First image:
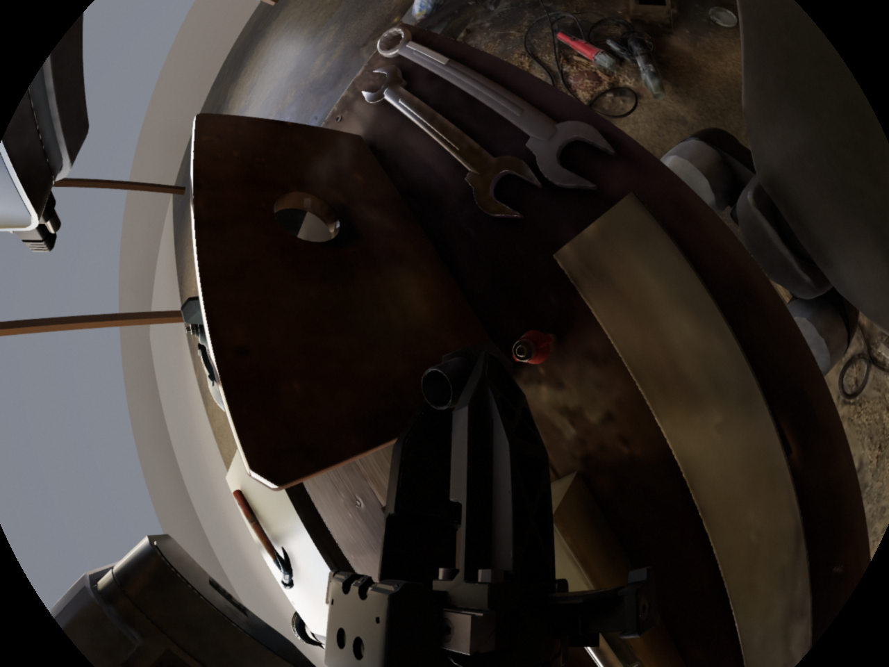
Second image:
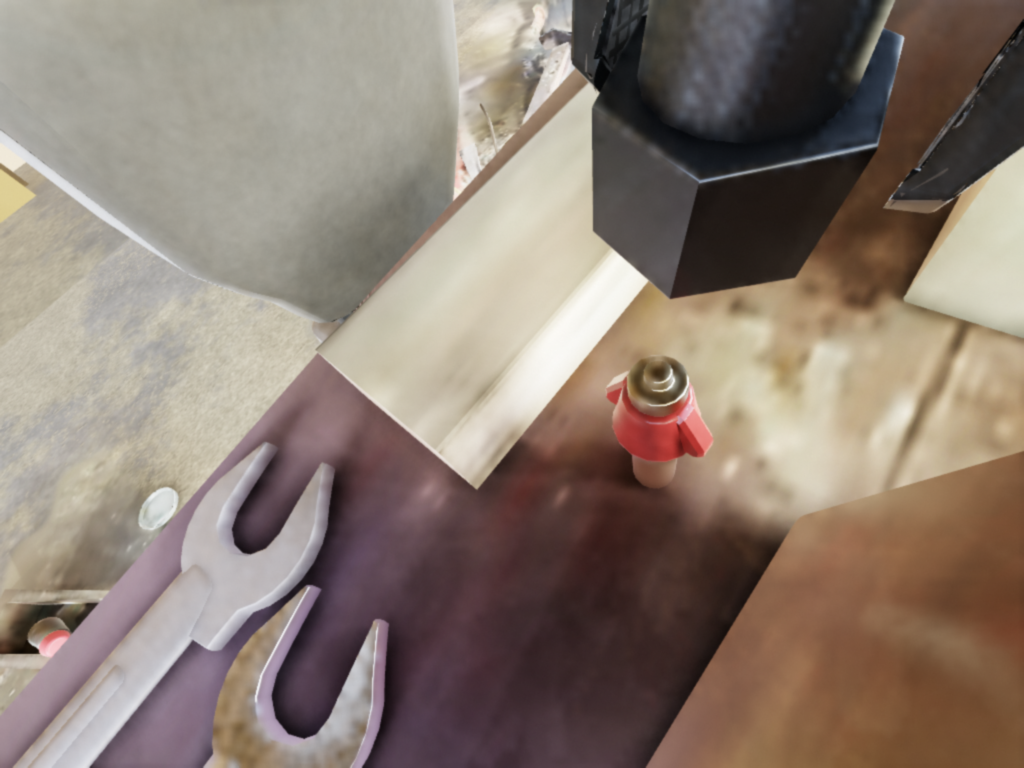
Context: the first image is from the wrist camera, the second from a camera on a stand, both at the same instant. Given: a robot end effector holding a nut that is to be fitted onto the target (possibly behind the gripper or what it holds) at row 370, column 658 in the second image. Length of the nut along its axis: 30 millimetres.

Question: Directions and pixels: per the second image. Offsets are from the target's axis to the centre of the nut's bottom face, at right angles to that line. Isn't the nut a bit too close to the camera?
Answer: No
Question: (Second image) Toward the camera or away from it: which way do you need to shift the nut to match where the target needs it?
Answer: Toward
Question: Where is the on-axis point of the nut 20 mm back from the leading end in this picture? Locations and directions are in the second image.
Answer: (758, 15)
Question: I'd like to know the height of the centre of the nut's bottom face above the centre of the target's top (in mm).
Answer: 33.4 mm
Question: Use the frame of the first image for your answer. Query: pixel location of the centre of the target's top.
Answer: (520, 351)
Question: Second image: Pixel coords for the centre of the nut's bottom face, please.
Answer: (702, 213)
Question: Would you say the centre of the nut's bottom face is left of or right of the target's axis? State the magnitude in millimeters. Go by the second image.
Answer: right, 4.0 mm
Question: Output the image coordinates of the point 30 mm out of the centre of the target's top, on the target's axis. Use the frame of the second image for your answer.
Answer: (664, 244)
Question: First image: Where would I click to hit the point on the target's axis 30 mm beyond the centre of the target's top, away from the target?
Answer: (492, 359)
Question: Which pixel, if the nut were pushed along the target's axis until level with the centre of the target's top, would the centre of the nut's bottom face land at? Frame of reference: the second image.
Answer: (682, 365)
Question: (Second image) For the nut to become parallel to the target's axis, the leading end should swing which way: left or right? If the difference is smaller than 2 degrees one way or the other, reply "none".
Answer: right
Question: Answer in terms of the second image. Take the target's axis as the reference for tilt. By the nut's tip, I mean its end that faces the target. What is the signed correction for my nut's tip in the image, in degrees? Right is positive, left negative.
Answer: 6°
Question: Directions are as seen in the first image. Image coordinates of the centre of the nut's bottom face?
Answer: (487, 371)
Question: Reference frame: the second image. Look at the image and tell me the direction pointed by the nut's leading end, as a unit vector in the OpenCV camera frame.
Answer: [0.17, 0.40, 0.90]
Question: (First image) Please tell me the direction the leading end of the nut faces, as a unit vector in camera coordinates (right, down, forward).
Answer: [0.66, -0.11, 0.74]
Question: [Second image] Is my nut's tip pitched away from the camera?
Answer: Yes.
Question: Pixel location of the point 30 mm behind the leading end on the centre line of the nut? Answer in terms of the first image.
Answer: (436, 388)
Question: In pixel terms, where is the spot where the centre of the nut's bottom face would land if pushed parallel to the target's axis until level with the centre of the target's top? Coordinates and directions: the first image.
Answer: (518, 360)
